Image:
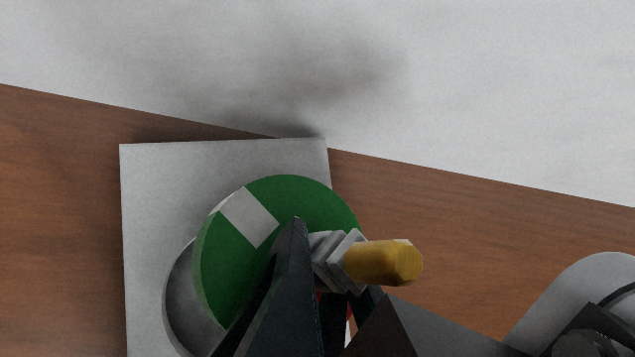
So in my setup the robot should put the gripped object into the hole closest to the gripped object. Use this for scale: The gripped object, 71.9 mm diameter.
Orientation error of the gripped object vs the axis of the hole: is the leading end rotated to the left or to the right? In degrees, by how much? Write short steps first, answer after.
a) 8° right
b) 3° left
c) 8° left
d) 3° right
Leading end at (270, 260)
50 mm back along its center line: (313, 260)
If it were straight, that would be at (295, 261)
The difference has a component of 18.6 px to the right
At about 2.72 px/mm, that's 18.6 / 2.72 = 6.8 mm
Its tail end leans asin(6.8 / 50) = 8° that way, so its leading end points to the left
=> c

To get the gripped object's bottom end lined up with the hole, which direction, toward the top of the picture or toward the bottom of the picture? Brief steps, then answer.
Leading end at (270, 260), hole at (243, 296)
Gap along the axis ≈ 15.0 mm
Pushed straight in, it lands at (265, 259)
Its miss has a component of 36.6 px toward the top of the picture
Scale that way ≈ 2.06 px/mm
Offset = 36.6 / 2.06 = 17.8 mm
=> down

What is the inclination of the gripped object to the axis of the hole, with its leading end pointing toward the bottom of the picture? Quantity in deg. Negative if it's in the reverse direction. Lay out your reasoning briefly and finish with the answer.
Leading end at (270, 260)
50 mm back along its center line: (313, 260)
If it were straight, that would be at (295, 261)
The difference has a component of 0.8 px toward the top of the picture
At about 2.87 px/mm, that's 0.8 / 2.87 = 0.3 mm
Its tail end leans asin(0.3 / 50) = 0° that way
=> 0

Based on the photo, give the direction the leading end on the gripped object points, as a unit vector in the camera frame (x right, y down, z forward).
[-0.41, 0.18, 0.89]

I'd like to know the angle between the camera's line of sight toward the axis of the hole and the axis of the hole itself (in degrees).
8°
